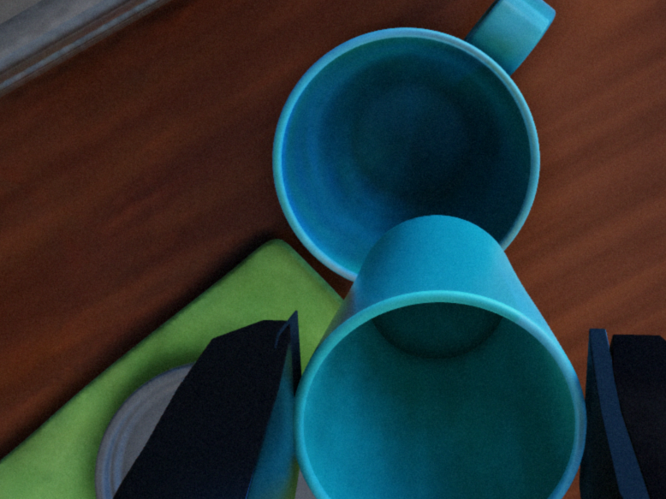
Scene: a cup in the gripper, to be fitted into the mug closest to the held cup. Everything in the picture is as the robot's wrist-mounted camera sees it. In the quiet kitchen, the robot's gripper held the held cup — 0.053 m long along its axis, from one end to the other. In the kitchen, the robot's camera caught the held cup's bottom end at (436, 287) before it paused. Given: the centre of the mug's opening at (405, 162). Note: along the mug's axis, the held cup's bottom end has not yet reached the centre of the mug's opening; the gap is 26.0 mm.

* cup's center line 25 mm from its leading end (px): (437, 343)
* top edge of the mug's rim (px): (405, 36)
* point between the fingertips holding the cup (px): (440, 373)
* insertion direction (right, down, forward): [0.01, -0.11, 0.99]
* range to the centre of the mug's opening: 21.5 cm
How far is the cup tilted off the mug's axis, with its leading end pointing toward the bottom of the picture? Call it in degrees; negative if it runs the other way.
-7
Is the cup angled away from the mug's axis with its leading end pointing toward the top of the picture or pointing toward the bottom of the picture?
up
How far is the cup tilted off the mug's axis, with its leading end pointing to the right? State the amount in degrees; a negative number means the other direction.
0
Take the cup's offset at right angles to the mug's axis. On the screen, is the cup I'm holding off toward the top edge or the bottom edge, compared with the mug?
bottom
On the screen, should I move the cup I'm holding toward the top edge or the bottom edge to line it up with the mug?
top
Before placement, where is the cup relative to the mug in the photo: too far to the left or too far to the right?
It's too far to the right.
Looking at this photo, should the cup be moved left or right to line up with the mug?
It should be moved left.
